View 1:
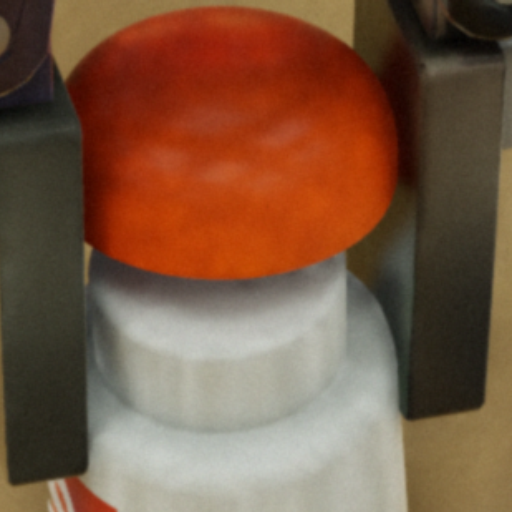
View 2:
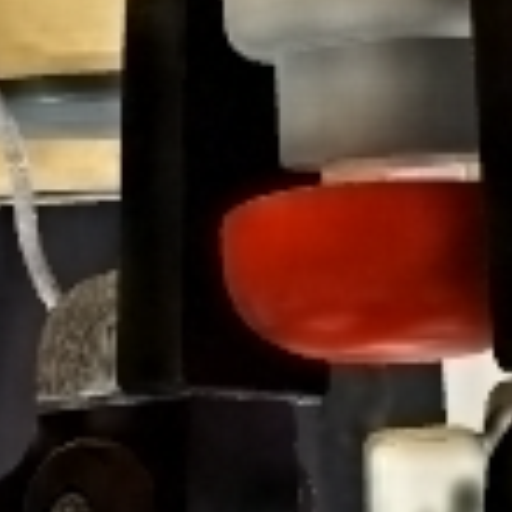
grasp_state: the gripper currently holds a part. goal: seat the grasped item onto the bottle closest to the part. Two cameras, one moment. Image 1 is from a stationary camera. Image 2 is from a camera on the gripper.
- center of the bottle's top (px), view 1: (216,259)
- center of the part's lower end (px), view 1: (221,180)
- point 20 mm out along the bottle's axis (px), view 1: (206,82)
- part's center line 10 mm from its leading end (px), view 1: (221,79)
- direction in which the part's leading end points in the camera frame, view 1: [0.01, 0.74, 0.67]
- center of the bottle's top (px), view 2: (402,163)
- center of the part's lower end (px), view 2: (395,214)
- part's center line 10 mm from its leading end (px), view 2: (400,333)
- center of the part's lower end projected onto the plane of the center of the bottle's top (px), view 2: (392,160)
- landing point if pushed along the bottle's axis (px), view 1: (223,219)
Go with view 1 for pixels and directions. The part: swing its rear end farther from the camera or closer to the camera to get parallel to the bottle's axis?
closer
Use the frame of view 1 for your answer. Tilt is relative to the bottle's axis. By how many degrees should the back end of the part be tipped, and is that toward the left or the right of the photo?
2°, toward the left.
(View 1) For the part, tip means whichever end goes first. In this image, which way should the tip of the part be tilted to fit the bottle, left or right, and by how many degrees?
Right, 2 degrees
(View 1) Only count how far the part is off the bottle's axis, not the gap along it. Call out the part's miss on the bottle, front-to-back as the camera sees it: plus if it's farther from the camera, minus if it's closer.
+5 mm
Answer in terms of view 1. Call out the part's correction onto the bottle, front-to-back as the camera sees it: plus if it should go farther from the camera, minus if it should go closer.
-5 mm
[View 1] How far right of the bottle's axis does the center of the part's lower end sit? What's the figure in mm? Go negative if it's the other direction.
1
